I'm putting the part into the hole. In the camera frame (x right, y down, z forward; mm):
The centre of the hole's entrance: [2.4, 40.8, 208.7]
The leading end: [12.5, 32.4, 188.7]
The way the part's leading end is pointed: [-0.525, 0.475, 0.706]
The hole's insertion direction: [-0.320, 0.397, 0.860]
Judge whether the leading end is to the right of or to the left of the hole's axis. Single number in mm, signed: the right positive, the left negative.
+2.6
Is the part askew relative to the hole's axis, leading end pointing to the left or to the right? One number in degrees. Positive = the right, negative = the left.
-13
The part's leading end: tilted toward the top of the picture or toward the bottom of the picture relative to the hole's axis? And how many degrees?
Down, 8°
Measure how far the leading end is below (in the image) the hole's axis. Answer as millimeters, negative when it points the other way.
+0.7
